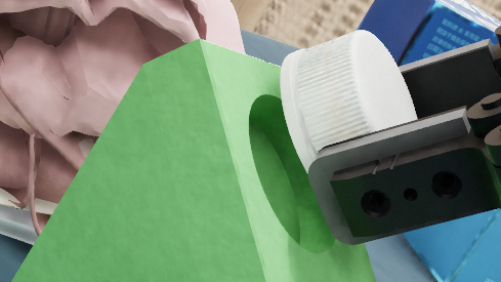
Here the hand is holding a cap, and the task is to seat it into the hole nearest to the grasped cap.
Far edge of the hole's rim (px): x=323, y=160

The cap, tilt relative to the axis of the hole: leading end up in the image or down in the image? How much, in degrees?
Up, 2°
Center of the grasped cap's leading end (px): x=319, y=128
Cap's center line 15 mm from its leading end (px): x=376, y=107
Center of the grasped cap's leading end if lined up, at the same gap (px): x=315, y=165
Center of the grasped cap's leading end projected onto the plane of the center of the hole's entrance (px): x=299, y=136

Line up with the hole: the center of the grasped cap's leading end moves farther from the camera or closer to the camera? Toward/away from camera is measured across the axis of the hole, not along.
Closer

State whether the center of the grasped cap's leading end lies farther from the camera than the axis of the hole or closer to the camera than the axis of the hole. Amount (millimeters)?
Farther, 10.8 mm
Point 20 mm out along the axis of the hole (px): x=370, y=143
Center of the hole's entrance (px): x=294, y=173
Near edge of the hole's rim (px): x=262, y=187
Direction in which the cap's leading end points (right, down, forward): [-0.86, 0.32, 0.39]
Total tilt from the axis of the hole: 2°
